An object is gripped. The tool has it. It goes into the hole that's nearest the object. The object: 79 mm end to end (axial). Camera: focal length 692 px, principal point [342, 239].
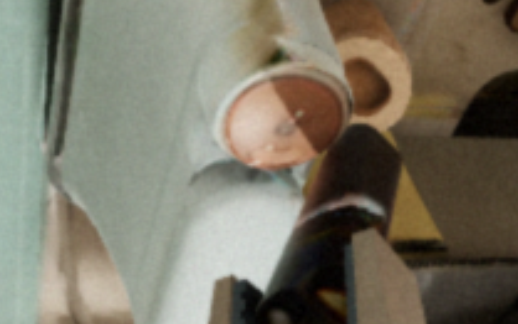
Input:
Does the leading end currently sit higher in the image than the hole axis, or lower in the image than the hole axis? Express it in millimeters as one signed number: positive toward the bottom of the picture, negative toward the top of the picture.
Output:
+1.6
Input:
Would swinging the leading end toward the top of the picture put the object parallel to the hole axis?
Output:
no
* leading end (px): [366, 155]
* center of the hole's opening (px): [361, 87]
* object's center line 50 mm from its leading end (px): [335, 253]
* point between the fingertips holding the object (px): [316, 291]
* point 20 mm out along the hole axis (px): [357, 99]
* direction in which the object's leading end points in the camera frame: [0.17, -0.53, 0.83]
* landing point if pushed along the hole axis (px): [378, 92]
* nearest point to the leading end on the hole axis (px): [342, 149]
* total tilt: 9°
